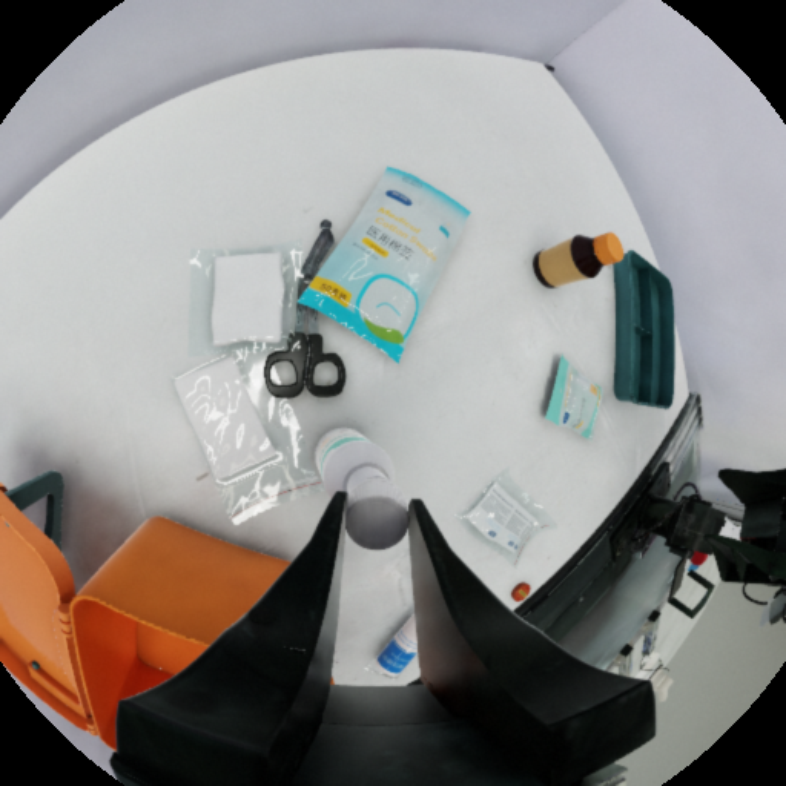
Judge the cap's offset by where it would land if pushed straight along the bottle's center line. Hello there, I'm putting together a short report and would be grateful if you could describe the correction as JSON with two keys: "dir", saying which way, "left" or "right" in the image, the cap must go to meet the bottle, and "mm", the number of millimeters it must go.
{"dir": "right", "mm": 3.8}

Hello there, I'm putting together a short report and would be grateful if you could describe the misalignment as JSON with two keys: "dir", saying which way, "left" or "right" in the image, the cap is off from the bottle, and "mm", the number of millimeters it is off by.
{"dir": "left", "mm": 3.8}

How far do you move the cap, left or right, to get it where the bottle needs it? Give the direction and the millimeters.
3.8 mm right

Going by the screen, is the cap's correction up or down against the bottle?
The correction is down on the screen.

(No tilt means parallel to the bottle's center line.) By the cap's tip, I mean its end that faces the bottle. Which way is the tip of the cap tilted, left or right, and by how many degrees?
Right, 15 degrees

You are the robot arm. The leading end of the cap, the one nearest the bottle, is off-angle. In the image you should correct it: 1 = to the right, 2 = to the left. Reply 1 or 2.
2
